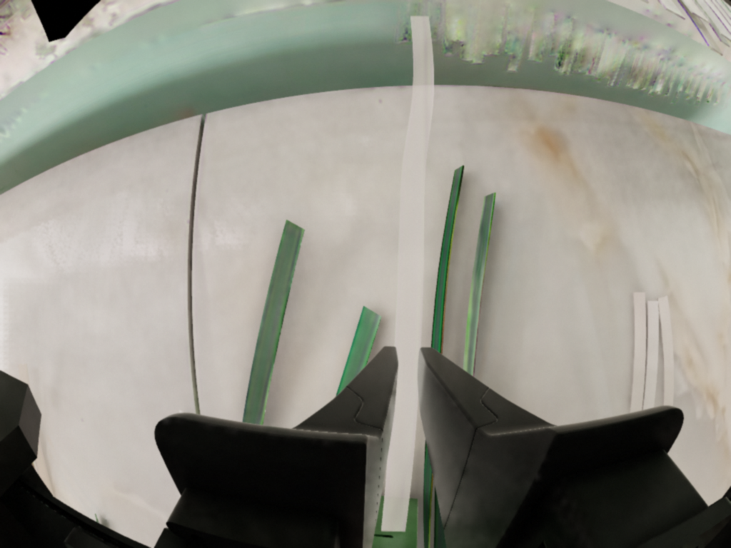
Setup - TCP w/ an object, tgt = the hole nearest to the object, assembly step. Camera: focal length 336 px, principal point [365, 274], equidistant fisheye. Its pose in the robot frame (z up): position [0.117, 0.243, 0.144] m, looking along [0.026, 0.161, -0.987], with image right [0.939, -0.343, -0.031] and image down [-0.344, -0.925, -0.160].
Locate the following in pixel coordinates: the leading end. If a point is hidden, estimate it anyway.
[393, 531]
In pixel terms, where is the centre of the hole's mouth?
[379, 535]
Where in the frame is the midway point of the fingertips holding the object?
[404, 361]
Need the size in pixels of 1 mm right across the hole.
2.8
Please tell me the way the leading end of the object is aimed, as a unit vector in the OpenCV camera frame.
[-0.08, 0.99, -0.13]
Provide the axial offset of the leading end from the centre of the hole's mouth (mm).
0.8 mm
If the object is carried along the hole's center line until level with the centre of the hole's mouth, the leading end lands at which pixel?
[392, 532]
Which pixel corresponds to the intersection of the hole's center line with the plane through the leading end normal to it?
[379, 533]
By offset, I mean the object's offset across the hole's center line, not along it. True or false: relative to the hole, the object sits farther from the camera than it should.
True
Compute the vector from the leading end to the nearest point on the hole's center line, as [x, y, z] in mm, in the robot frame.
[-4.6, 2.1, 2.1]
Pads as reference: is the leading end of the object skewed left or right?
Left
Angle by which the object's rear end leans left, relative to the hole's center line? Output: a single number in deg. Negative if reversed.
-0.8
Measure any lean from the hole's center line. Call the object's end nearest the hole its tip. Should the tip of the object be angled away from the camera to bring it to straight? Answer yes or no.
no
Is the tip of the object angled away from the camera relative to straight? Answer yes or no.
yes
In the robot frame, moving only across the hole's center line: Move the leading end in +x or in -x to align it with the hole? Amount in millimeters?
-x, 4.6 mm
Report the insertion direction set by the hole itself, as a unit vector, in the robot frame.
[-0.41, -0.91, 0.00]
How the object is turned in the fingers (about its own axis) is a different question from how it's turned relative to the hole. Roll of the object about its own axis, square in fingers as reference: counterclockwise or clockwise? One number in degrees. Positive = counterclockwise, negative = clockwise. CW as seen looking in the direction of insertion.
-0.7
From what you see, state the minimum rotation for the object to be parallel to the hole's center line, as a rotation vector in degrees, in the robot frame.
[-2, 1, 1]
